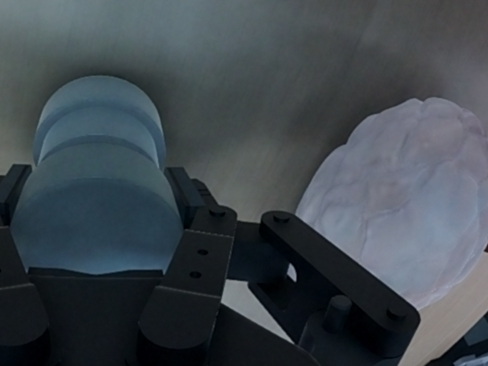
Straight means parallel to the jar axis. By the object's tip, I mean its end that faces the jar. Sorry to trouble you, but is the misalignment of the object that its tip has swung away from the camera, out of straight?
Yes

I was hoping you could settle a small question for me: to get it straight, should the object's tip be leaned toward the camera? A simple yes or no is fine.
Yes

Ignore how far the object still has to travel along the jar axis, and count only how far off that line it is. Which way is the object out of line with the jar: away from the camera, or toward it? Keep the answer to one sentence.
It is out of line away from the camera.

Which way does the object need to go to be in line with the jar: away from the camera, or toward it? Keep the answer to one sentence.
It needs to go toward the camera.
